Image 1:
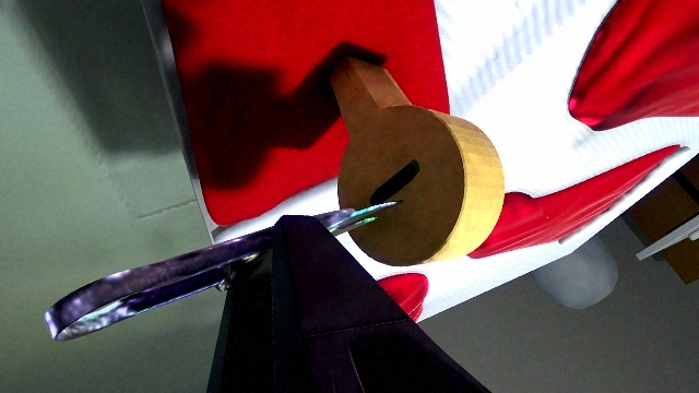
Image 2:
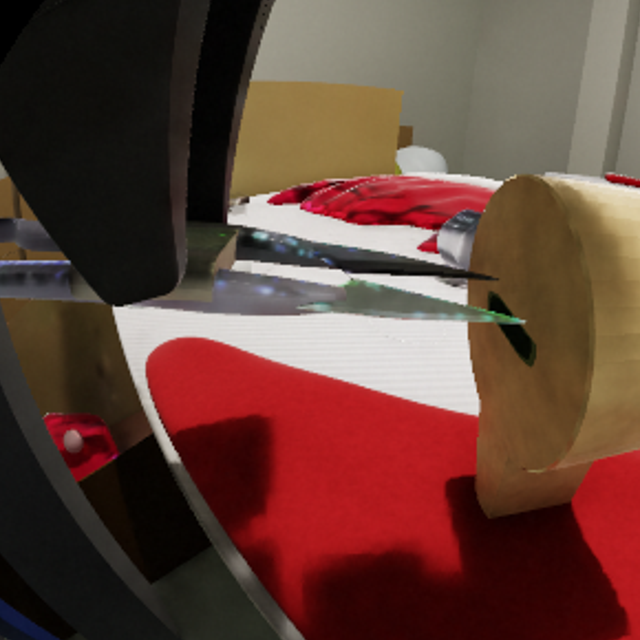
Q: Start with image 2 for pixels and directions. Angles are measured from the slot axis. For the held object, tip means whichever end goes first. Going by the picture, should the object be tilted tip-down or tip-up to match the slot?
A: tip-up
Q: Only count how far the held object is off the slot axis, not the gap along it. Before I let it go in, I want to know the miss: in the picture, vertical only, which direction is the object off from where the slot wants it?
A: Up
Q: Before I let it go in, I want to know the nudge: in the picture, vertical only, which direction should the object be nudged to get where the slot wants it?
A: Down
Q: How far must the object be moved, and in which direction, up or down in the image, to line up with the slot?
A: 4.3 mm down
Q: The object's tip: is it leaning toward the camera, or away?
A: away
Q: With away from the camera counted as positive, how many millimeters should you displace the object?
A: 6.8 mm
